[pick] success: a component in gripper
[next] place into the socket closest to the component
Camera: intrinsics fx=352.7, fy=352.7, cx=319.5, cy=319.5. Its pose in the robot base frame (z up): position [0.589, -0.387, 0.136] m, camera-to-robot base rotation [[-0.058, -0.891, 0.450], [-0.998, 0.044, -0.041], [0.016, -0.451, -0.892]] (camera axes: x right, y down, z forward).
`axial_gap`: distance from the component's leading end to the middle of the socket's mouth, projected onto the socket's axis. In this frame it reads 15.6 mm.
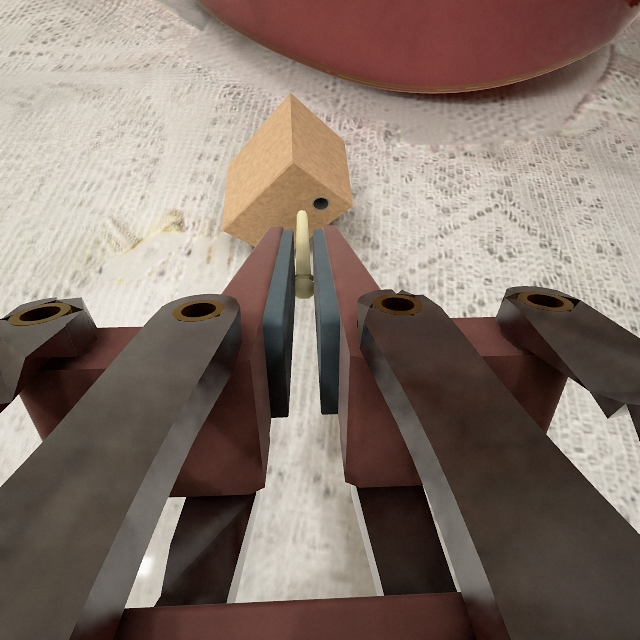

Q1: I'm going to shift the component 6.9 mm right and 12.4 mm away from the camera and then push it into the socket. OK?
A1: Not yet. Tilt the component's back end 13° towards the camera, pivoting on its leading end. Then make that move, and guide it straight in.
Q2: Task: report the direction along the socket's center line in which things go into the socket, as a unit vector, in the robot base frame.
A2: [1.00, 0.00, 0.00]
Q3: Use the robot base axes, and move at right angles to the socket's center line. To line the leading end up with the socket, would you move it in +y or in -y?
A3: -y
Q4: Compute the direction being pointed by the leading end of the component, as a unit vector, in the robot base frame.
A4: [0.97, -0.02, 0.23]
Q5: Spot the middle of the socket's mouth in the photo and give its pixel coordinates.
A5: (320, 203)
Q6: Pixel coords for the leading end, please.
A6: (302, 212)
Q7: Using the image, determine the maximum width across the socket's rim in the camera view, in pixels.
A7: 15
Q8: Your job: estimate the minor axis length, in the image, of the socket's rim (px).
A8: 11
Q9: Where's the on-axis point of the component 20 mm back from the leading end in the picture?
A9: (303, 268)
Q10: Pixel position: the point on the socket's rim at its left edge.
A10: (313, 204)
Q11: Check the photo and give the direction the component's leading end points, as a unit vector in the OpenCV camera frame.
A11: [-0.03, -0.97, 0.23]
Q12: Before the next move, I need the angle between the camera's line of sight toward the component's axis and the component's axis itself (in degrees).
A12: 59
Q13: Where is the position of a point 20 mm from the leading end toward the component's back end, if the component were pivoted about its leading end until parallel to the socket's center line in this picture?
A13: (304, 261)
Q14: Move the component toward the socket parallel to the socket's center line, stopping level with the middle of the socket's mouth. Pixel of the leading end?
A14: (300, 179)
